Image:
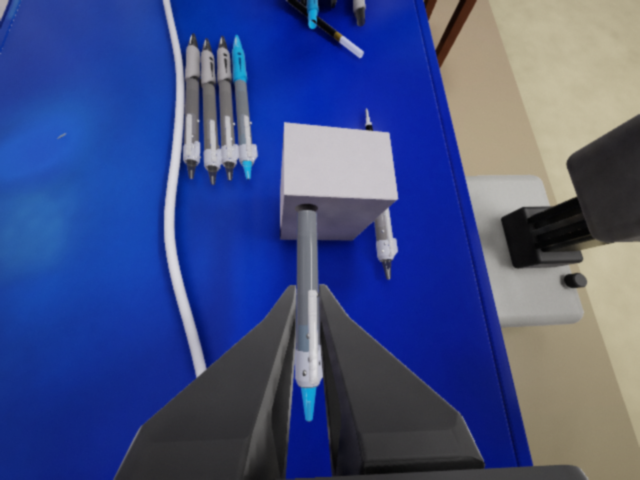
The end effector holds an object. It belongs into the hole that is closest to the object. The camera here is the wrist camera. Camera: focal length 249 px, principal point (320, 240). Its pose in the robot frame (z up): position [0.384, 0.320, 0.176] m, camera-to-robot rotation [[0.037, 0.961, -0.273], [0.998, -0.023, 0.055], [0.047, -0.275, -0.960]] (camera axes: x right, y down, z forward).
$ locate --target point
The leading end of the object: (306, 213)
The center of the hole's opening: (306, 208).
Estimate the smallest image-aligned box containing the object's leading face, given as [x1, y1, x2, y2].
[296, 209, 316, 216]

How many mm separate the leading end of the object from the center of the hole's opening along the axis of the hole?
1.6 mm

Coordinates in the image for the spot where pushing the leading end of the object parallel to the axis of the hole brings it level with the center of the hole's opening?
(306, 210)

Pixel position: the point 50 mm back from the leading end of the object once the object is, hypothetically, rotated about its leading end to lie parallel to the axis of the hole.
(309, 317)

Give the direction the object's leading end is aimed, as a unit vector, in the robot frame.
[-1.00, 0.01, 0.02]

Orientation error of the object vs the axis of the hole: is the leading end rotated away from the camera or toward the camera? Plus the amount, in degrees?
toward, 1.0°

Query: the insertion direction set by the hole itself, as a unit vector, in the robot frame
[-1.00, 0.00, 0.00]
